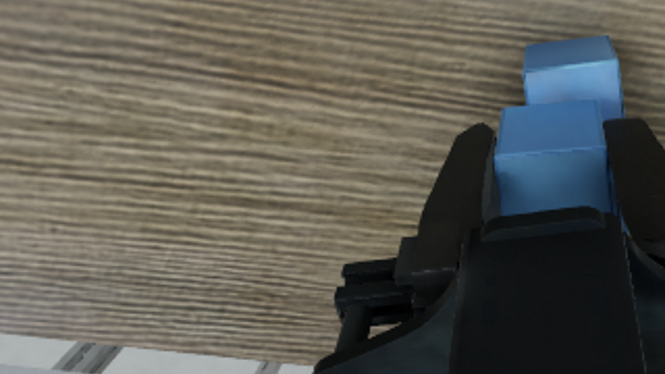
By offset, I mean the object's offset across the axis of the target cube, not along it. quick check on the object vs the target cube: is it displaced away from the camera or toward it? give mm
away from the camera, 8.7 mm
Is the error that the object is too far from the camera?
Yes
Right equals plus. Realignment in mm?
7.3 mm
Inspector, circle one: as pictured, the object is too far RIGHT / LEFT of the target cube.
Left
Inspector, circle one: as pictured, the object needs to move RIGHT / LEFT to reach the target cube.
Right
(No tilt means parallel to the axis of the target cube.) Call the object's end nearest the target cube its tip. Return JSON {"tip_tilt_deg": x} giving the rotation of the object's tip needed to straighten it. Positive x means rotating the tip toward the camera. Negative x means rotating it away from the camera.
{"tip_tilt_deg": -4}
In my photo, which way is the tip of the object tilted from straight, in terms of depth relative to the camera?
Toward the camera
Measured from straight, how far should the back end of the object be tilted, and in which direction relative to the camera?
4°, toward the camera
